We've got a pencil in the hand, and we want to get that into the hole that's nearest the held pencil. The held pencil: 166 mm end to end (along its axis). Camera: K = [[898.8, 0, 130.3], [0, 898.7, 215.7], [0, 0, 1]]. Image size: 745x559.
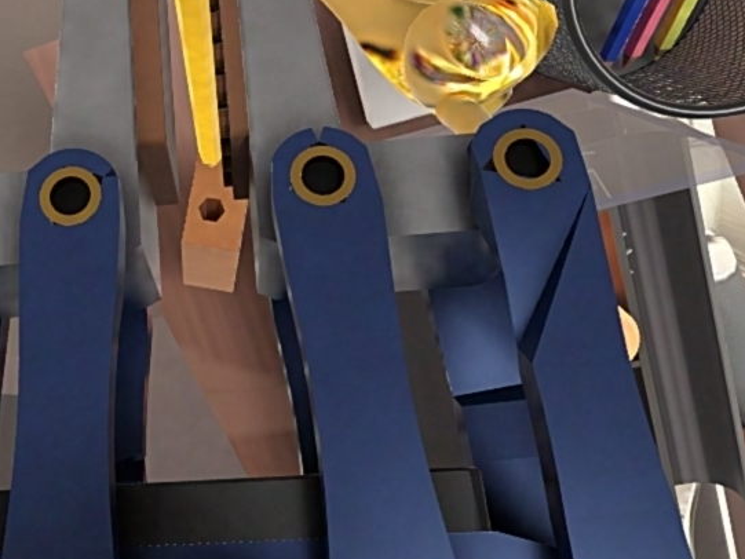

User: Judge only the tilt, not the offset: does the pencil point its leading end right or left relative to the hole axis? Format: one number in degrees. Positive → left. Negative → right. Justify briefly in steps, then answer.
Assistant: Leading end at x=212, y=165
50 mm back along its center line: x=206, y=109
If it were straight, that would be at x=215, y=89
The difference has a component of 8.6 px left
At about 3.92 px/mm, that's 8.6 / 3.92 = 2.2 mm
Its tail end leans asin(2.2 / 50) = 3° that way, so its leading end points right
Answer: -3

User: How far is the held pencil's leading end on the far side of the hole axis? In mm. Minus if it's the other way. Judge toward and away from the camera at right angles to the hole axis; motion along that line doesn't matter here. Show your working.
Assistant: Leading end at x=212, y=165, hole at x=211, y=209
Gap along the axis ≈ 31.1 mm
Pushed straight in, it lands at x=211, y=200
Its miss has a component of 9.0 px farther from the camera
Scale that way ≈ 2.75 px/mm
Offset = 9.0 / 2.75 = 3.3 mm
Answer: 3.3

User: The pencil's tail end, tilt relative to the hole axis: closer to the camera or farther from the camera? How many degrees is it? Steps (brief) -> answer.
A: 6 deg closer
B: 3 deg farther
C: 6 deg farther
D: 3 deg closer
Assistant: If it were straight, the pencil would be seen about 23° from end-on
It's seen about 17° from end-on
Its tail end leans 23 - 17 = 6° closer to the camera, so its leading end points farther from the camera
Answer: A
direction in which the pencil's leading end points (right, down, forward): [0.12, 0.23, 0.97]
